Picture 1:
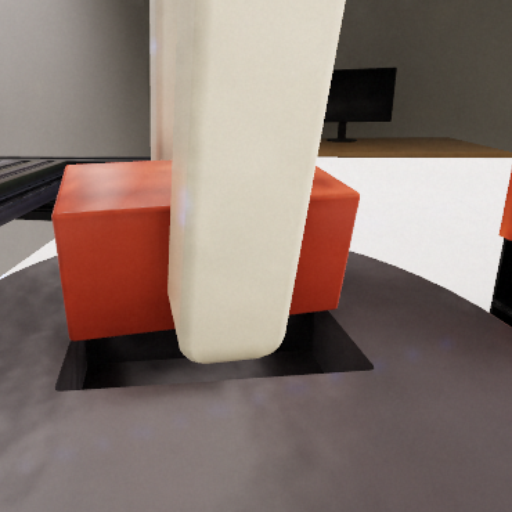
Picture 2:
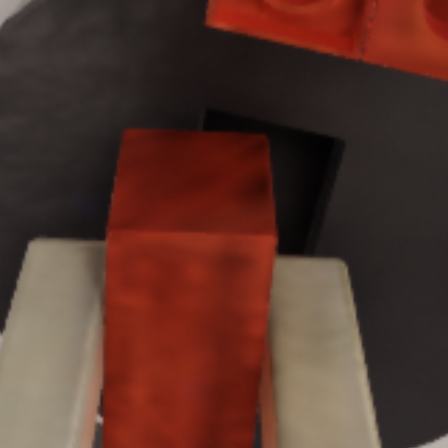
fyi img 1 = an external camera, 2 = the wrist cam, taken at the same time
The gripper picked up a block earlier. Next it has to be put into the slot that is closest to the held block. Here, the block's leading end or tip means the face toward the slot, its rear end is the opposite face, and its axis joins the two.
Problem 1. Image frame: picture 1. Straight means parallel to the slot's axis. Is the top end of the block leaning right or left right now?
Right

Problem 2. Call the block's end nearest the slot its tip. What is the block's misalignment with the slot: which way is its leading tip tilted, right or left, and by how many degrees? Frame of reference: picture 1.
Left, 2 degrees

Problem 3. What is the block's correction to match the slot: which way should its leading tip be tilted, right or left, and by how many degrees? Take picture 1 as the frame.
Right, 2 degrees

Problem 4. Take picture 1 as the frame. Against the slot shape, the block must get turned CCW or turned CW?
CW

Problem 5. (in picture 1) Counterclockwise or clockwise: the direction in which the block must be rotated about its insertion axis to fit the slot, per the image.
clockwise

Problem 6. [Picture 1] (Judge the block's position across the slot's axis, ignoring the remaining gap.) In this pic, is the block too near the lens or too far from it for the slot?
Too far

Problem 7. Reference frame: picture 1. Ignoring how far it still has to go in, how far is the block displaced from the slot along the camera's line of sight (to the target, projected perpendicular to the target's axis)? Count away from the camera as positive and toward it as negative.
+11 mm

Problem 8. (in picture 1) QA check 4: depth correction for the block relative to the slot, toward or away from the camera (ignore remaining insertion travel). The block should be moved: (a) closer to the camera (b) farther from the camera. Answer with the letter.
a

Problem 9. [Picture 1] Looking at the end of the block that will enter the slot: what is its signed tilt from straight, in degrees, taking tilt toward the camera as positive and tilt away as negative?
-9°

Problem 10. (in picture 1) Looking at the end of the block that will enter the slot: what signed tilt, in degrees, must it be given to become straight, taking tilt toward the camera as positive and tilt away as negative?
9°

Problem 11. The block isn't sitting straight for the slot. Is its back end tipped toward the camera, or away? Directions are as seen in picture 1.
Toward

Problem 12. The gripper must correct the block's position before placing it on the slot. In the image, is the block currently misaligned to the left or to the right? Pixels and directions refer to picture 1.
To the left

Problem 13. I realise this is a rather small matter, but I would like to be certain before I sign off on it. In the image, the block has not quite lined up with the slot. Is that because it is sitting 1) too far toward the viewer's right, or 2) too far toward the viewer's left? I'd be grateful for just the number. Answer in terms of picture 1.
2
